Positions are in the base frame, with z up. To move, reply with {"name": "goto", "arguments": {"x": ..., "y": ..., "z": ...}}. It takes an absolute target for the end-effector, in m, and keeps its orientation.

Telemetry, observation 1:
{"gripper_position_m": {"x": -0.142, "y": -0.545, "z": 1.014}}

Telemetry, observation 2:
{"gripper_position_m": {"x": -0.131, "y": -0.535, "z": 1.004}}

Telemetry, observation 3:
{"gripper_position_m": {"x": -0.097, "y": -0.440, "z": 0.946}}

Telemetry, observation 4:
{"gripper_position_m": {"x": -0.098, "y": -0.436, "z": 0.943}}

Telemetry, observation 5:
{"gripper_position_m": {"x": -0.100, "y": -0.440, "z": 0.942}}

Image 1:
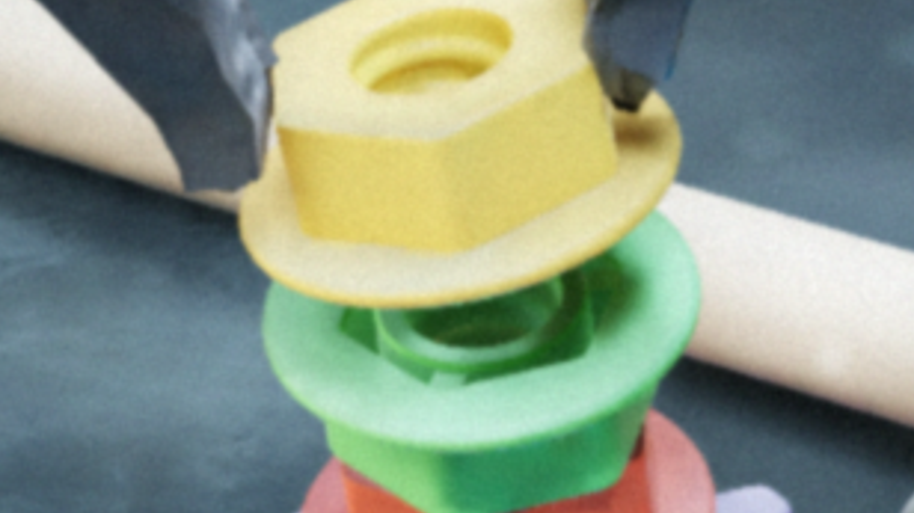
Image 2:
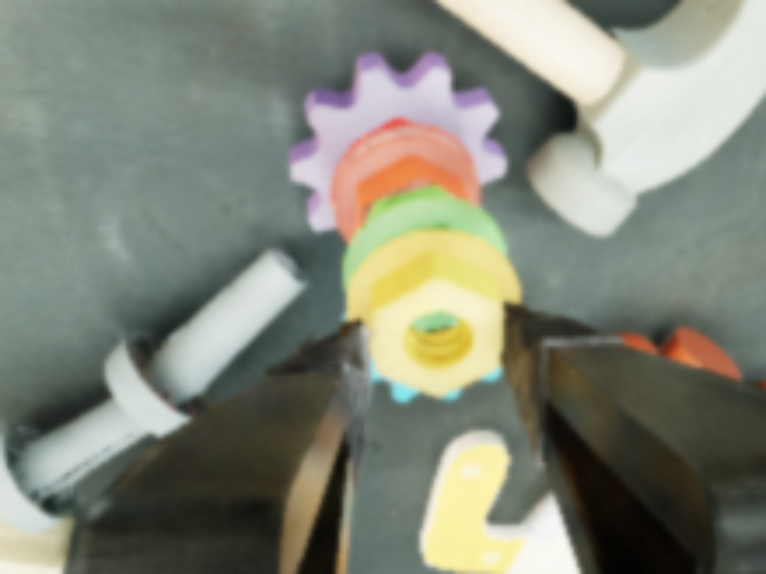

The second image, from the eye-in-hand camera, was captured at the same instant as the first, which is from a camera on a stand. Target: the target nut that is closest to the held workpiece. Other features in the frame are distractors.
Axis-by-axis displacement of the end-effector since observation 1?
{"x": 0.042, "y": 0.105, "z": -0.072}
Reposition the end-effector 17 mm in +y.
{"name": "goto", "arguments": {"x": -0.100, "y": -0.423, "z": 0.942}}
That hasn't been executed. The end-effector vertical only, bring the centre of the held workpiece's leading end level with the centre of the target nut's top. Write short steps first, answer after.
Now at {"x": -0.100, "y": -0.440, "z": 0.942}
Move by {"x": 0.000, "y": 0.000, "z": -0.011}
x: -0.100 + 0.000 = -0.100
y: -0.440 + 0.000 = -0.440
z: 0.942 - 0.011 = 0.931
So: {"name": "goto", "arguments": {"x": -0.100, "y": -0.440, "z": 0.931}}
